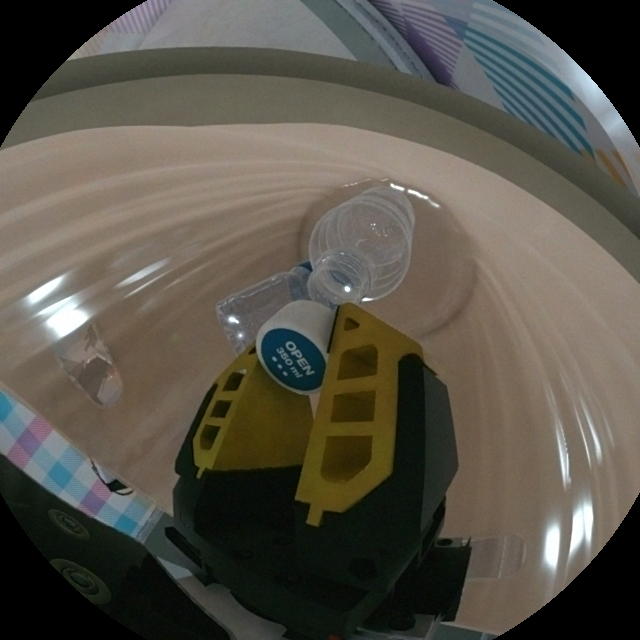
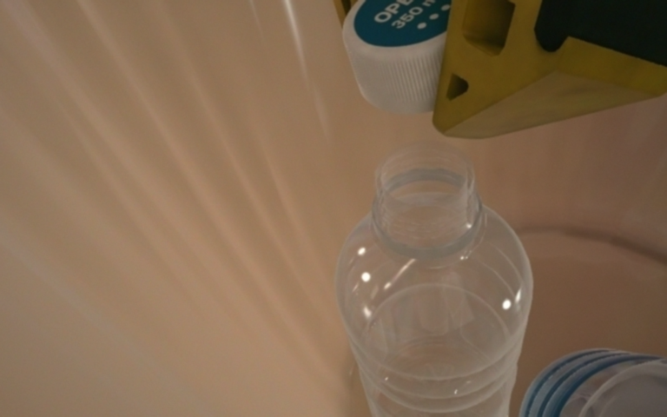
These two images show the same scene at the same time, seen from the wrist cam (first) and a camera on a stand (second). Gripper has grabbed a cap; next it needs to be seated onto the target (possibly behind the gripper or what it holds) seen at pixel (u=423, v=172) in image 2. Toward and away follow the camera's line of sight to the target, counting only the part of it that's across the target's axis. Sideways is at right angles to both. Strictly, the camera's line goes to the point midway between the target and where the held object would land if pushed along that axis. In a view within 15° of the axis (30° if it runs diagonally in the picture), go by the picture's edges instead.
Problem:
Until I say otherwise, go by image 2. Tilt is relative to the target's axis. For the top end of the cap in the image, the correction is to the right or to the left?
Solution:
right
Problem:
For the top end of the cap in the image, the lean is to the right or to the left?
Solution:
left
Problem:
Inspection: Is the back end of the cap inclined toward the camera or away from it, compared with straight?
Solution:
The back end is inclined 3° toward the camera.
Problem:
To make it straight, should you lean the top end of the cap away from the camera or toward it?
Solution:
away
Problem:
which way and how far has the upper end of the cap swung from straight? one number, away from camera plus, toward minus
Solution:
-3°
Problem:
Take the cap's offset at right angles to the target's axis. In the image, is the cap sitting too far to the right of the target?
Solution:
Yes
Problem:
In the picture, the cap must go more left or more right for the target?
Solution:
More left
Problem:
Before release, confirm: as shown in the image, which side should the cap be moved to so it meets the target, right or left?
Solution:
Left
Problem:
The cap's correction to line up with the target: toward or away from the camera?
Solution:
Toward
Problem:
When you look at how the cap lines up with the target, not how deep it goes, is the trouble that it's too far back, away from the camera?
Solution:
Yes
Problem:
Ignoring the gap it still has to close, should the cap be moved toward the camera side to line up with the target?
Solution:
Yes
